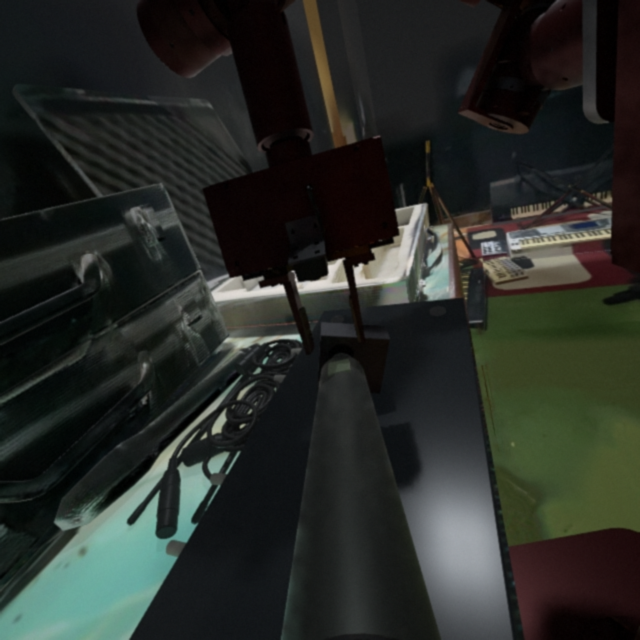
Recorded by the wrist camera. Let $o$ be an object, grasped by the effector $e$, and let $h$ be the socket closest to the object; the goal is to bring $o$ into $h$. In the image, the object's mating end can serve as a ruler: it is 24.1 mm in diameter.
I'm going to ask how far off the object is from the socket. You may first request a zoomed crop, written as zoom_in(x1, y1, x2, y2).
zoom_in(260, 280, 410, 430)
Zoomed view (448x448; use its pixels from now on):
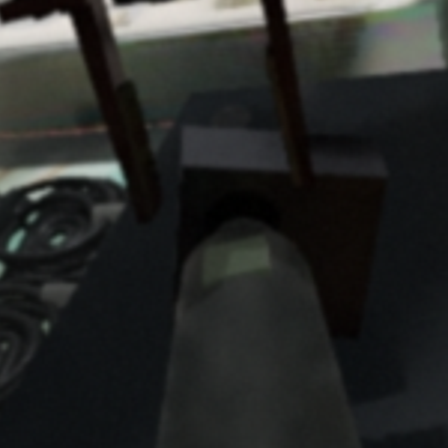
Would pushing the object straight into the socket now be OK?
Not yet. Swing the object's rear end 15° further from the camera, pivoting on its leading end. Move the object 1.9 mm further from the camera. Then slide it straight in.
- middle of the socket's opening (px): [242, 223]
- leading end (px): [244, 251]
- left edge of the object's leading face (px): [208, 254]
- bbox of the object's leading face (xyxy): [208, 217, 279, 285]
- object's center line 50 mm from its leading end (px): [248, 315]
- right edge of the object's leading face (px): [279, 249]
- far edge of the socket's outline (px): [244, 254]
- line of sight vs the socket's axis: 33°
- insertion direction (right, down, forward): [0.01, -0.45, 0.89]
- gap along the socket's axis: 19.0 mm
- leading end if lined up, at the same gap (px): [244, 256]
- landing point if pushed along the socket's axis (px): [241, 218]
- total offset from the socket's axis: 1.9 mm
